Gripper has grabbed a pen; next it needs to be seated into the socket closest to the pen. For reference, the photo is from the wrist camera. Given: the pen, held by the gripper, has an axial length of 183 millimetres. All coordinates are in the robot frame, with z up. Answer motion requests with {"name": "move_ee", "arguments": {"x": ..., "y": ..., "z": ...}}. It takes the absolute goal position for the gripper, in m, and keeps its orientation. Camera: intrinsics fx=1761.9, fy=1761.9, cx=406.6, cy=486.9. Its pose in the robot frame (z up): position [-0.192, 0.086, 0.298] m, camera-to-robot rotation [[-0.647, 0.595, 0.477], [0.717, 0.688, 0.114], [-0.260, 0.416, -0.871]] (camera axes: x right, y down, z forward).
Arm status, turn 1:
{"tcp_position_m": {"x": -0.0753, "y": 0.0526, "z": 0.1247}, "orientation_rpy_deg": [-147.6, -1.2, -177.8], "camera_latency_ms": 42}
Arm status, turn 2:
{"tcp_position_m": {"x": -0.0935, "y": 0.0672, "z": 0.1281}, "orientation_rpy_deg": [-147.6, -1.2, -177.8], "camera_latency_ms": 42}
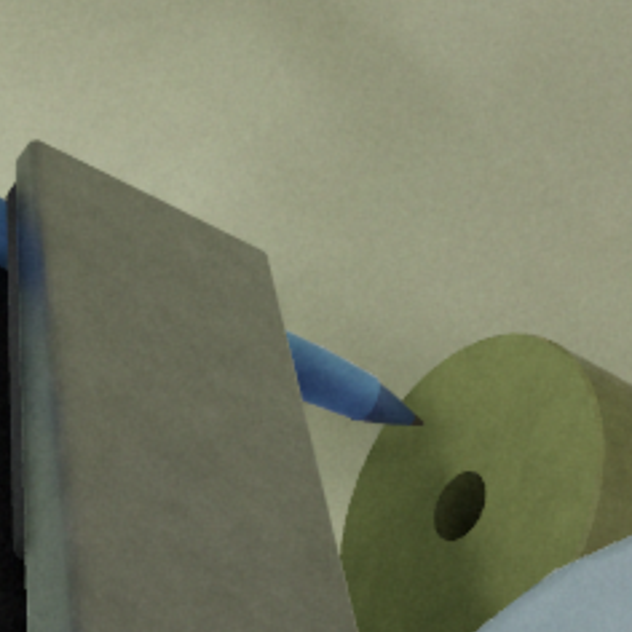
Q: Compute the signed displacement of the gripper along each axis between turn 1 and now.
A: {"x": -0.0182, "y": 0.0146, "z": 0.0034}
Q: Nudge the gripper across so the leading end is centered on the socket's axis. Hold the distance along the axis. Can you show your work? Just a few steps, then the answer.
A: Now at {"x": -0.0935, "y": 0.0672, "z": 0.1281}
Move by {"x": 0.0032, "y": 0.0045, "z": 0.0065}
x: -0.0935 + 0.0032 = -0.0903
y: 0.0672 + 0.0045 = 0.0717
z: 0.1281 + 0.0065 = 0.1346
Final answer: {"name": "move_ee", "arguments": {"x": -0.0903, "y": 0.0717, "z": 0.1346}}
